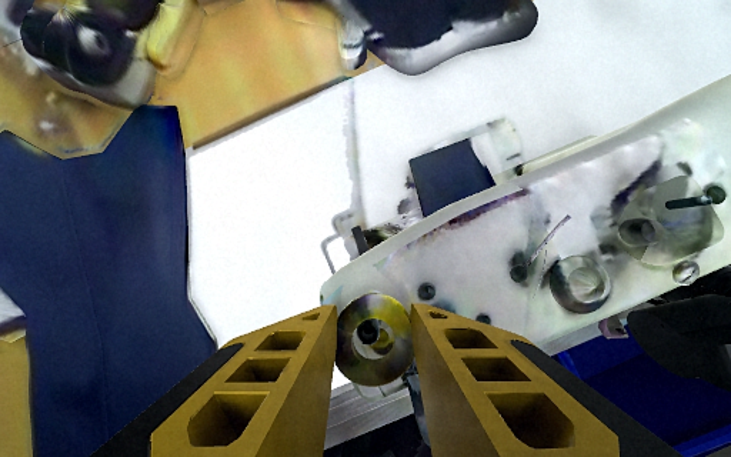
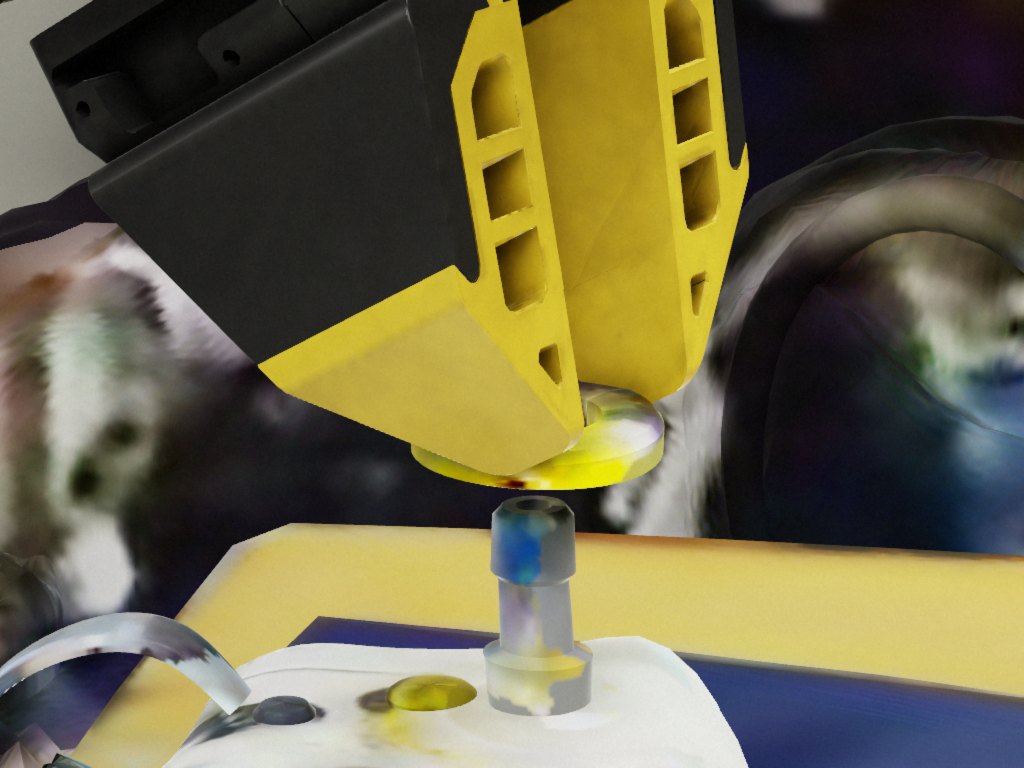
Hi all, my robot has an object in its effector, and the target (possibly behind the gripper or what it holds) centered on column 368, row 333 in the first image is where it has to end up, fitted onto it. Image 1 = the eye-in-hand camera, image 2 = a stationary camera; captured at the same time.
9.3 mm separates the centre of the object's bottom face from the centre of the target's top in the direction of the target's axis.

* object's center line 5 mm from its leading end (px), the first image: (372, 340)
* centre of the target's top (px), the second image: (533, 505)
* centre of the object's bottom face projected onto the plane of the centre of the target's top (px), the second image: (540, 512)
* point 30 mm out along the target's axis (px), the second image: (532, 304)
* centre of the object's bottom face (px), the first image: (372, 336)

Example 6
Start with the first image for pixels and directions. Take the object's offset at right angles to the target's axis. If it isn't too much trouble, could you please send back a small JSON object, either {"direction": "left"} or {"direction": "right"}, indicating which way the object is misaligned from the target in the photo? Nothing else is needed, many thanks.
{"direction": "right"}
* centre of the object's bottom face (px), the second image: (539, 450)

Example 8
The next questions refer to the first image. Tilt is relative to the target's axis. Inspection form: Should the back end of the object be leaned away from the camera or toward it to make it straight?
The back end should be leaned 2° away from the camera.

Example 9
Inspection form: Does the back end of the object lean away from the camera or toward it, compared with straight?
The back end leans 2° toward the camera.

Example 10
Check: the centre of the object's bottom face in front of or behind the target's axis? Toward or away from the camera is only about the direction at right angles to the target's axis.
in front

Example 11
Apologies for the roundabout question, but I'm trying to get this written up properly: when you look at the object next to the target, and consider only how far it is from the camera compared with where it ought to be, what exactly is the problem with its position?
It's too close to the camera
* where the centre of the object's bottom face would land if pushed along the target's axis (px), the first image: (372, 328)
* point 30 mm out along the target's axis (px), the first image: (365, 369)
